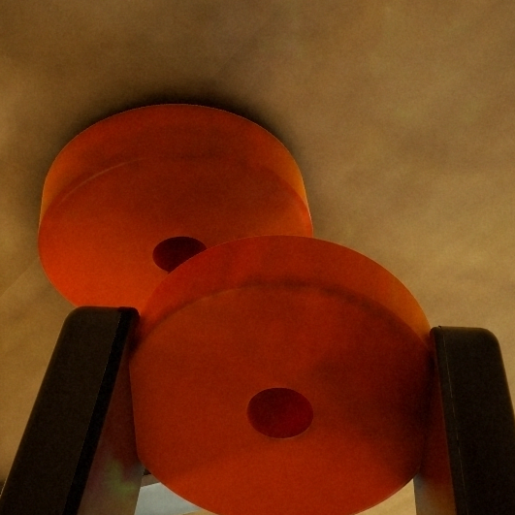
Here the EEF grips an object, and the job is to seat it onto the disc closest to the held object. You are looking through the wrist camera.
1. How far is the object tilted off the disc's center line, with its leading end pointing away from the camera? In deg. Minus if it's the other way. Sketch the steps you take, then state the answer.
If it were straight, the object would be seen about 57° from end-on
It's seen about 39° from end-on
Its rear end leans 57 - 39 = 18° towards the camera, so its leading end points away from the camera
So: 18
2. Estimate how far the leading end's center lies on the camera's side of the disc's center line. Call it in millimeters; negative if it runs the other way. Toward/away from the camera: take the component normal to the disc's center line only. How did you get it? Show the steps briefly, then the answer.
Leading end at (284, 360), disc at (180, 255)
Gap along the axis ≈ 17.5 mm
Pushed straight on, it lands at (267, 252)
Its miss has a component of 6.3 px away from the camera
Scale that way ≈ 4.85 px/mm
Offset = 6.3 / 4.85 = 1.3 mm
So: -1.3
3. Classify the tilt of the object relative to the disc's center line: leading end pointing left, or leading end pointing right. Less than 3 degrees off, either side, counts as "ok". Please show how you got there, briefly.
Leading end at (284, 360)
10 mm back along its center line: (279, 417)
If it were straight, that would be at (296, 434)
The difference has a component of 15.8 px left
At about 8.95 px/mm, that's 15.8 / 8.95 = 1.8 mm
Its rear end leans asin(1.8 / 10) = 10° that way, so its leading end points right
So: Right
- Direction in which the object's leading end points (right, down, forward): [0.02, -0.50, 0.87]
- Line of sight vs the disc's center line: 49 degrees
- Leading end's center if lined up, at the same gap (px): (186, 366)
